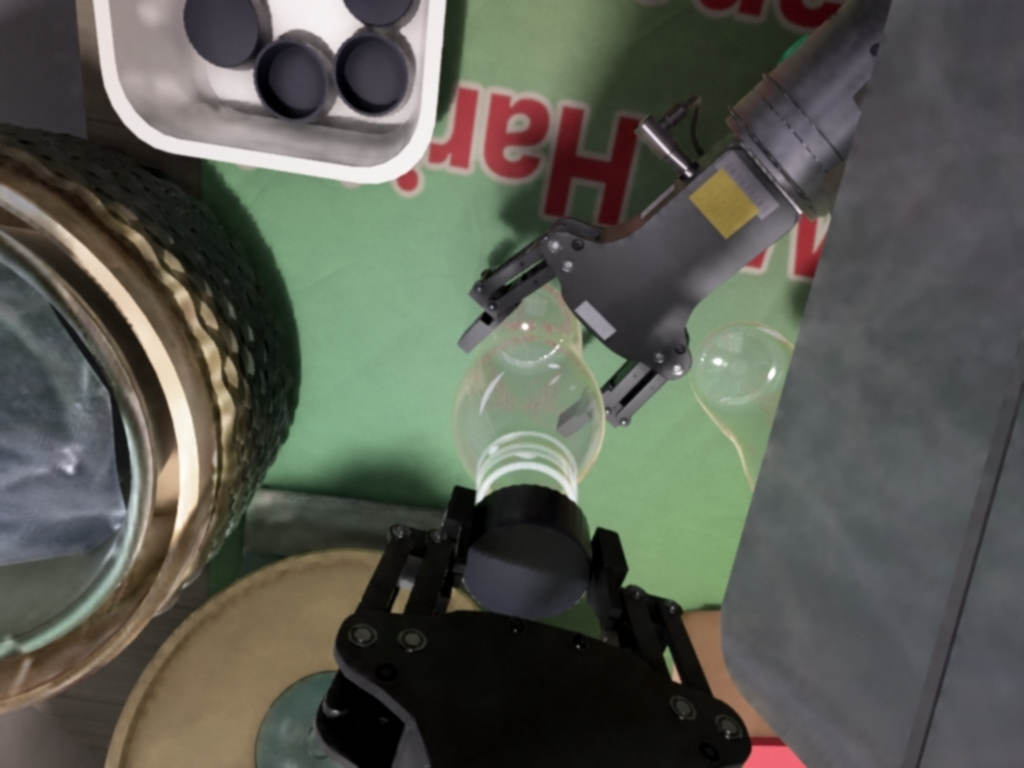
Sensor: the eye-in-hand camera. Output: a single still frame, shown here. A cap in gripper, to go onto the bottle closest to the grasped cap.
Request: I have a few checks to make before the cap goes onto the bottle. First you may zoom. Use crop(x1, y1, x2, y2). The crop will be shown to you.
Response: crop(360, 410, 600, 650)
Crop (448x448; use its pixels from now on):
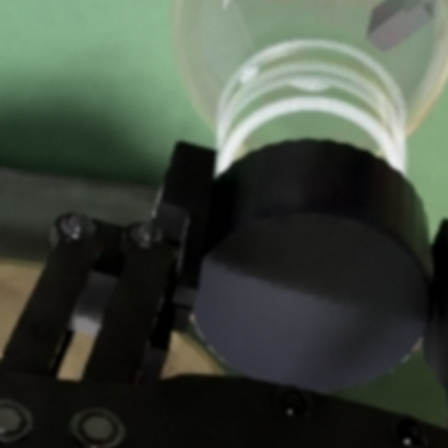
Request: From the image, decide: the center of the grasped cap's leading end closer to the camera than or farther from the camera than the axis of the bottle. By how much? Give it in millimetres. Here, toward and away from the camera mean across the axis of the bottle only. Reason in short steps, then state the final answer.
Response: Leading end at (313, 232), bottle at (310, 183)
Gap along the axis ≈ 5.9 mm
Pushed straight on, it lands at (313, 212)
Its miss has a component of 29.0 px farther from the camera
Scale that way ≈ 4.78 px/mm
Offset = 29.0 / 4.78 = 6.1 mm
Answer: Farther, 6.1 mm
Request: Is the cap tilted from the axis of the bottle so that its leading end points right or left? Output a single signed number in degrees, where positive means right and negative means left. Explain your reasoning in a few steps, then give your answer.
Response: Leading end at (313, 232)
10 mm back along its center line: (311, 272)
If it were straight, that would be at (312, 268)
The difference has a component of 1.5 px left
At about 6.02 px/mm, that's 1.5 / 6.02 = 0.2 mm
Its rear end leans asin(0.2 / 10) = 1° that way, so its leading end points right
Answer: 1
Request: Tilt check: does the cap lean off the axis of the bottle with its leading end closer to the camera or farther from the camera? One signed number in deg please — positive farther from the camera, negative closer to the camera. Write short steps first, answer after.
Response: If it were straight, the cap would be seen about 35° from end-on
It's seen about 41° from end-on
Its rear end leans 41 - 35 = 6° farther from the camera, so its leading end points closer to the camera
Answer: -6
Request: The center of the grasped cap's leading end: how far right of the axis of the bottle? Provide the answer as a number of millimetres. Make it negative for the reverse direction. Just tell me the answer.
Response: 0.6
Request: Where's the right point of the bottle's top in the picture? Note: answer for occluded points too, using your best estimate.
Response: (405, 185)
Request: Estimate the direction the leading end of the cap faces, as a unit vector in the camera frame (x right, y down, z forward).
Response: [0.06, -0.45, 0.89]
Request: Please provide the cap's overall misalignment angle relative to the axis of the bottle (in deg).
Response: 5°
